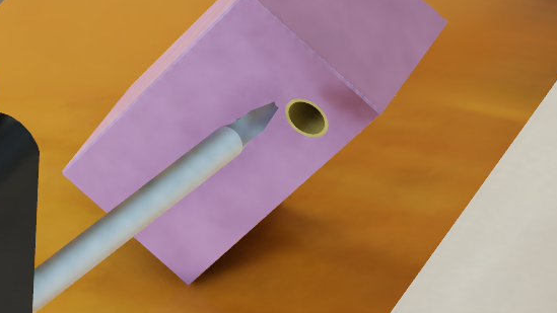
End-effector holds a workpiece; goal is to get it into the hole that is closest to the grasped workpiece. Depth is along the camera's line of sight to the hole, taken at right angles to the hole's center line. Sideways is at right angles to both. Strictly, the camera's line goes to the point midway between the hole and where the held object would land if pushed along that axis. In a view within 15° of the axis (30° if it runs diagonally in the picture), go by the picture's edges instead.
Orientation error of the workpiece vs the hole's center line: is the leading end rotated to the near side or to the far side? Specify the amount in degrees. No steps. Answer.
Far side, 1 degree

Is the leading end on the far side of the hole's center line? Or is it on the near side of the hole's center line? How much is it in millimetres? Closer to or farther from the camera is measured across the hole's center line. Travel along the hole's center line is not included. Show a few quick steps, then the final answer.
Leading end at (274, 106), hole at (306, 118)
Gap along the axis ≈ 8.0 mm
Pushed straight in, it lands at (295, 78)
Its miss has a component of 24.7 px to the near side
Scale that way ≈ 3.98 px/mm
Offset = 24.7 / 3.98 = 6.2 mm
=> Near side, 6.2 mm

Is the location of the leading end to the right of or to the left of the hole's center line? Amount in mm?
Left, 5.6 mm

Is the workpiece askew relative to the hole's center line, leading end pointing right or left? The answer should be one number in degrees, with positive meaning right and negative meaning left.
11

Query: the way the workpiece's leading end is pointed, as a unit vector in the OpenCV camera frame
[0.58, -0.44, 0.68]

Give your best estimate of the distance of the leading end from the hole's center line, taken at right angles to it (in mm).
8.4 mm
